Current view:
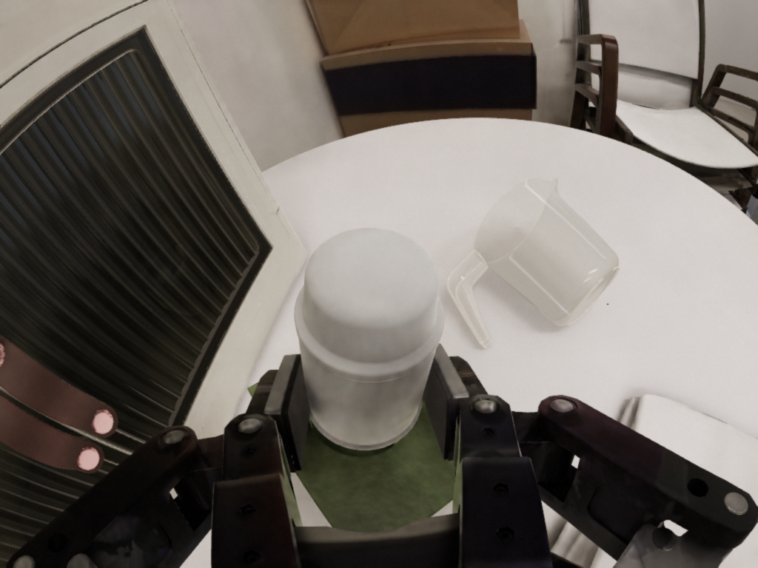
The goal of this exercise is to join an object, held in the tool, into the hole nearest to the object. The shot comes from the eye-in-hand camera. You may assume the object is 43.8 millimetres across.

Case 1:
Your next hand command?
Swing the object's tail end 8° toward the bottom of the picture, pivoting on its leading end. Move the object 0.5 mm left. Then slide it straight in.
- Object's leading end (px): [363, 395]
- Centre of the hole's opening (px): [359, 404]
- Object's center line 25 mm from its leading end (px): [366, 364]
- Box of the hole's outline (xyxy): [306, 356, 412, 456]
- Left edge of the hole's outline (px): [306, 401]
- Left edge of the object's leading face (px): [305, 393]
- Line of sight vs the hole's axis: 14°
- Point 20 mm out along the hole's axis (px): [362, 391]
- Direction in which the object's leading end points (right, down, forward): [-0.08, 0.66, 0.75]
